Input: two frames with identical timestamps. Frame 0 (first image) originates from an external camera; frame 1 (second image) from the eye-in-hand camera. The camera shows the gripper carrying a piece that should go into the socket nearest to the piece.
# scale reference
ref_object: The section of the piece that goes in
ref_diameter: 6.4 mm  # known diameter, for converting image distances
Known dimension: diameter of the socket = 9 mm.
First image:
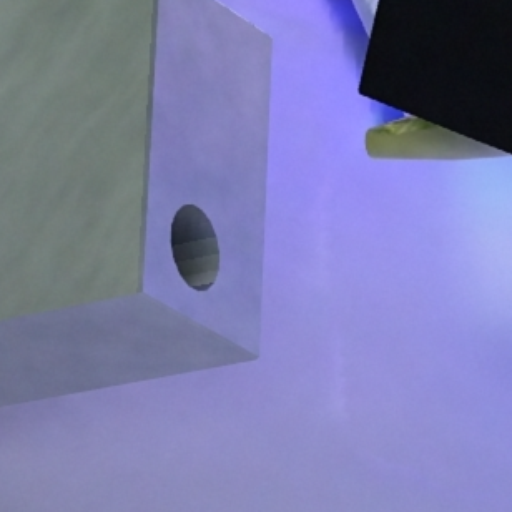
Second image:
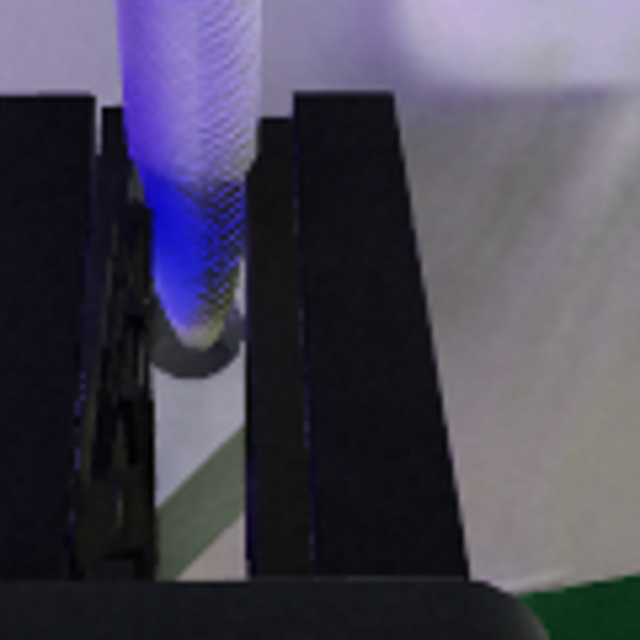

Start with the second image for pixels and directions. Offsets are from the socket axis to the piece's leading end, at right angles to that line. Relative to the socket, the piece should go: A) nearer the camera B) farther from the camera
B
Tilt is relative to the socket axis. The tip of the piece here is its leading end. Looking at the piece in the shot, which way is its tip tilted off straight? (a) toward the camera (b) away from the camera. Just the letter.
a
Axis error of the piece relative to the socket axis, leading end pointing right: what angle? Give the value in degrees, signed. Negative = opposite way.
1
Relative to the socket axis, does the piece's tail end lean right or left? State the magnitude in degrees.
1 degree left
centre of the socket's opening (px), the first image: (195, 247)
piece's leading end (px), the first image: (368, 144)
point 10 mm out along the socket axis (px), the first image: (277, 231)
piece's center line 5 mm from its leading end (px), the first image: (412, 138)
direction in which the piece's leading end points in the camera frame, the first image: [-0.88, 0.15, 0.46]
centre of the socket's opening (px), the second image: (191, 329)
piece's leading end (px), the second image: (198, 331)
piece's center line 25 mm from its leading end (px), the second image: (195, 200)
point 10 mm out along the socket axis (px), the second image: (192, 294)
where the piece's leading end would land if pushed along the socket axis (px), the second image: (195, 411)
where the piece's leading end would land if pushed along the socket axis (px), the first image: (168, 186)
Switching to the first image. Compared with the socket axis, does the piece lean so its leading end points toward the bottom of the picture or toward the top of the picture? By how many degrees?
3 degrees up
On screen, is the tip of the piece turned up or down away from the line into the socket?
up
